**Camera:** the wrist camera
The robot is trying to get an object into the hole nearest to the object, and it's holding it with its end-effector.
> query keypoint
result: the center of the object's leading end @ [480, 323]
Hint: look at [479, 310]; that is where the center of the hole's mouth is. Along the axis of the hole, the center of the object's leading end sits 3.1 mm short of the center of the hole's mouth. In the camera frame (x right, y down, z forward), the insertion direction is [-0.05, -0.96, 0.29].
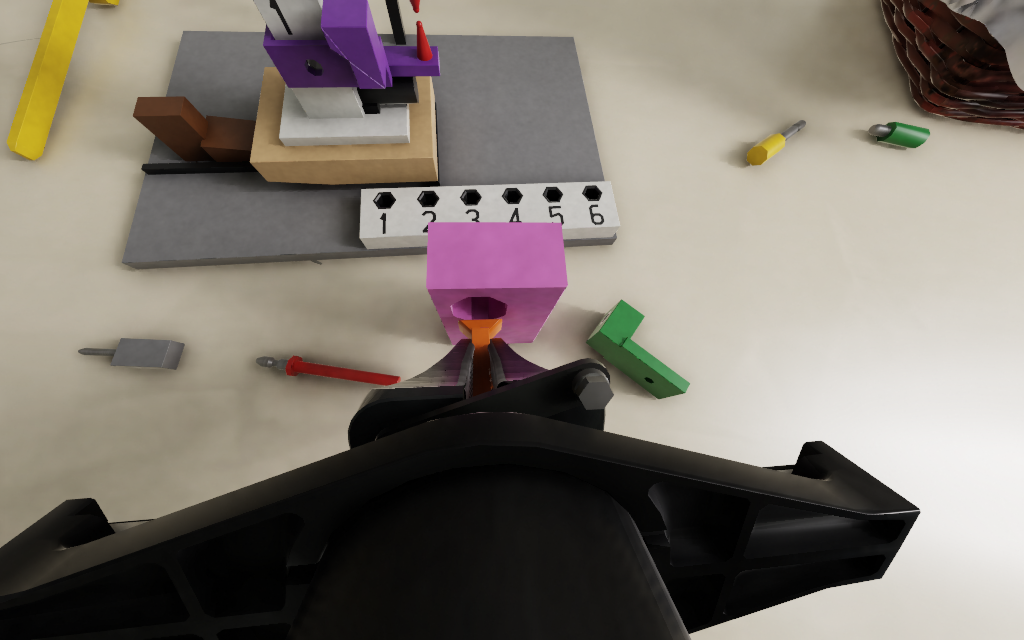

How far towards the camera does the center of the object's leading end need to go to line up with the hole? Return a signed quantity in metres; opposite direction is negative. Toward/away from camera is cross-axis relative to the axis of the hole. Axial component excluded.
0.0085
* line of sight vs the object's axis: 71 degrees
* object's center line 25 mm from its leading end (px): [482, 380]

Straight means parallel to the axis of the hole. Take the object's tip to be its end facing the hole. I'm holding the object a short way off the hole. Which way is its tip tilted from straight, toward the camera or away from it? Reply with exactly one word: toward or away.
away

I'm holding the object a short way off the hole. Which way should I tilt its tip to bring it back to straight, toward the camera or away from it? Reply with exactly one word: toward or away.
toward
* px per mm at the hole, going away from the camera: 0.8
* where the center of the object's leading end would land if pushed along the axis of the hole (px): [480, 316]
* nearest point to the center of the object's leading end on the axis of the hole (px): [479, 317]
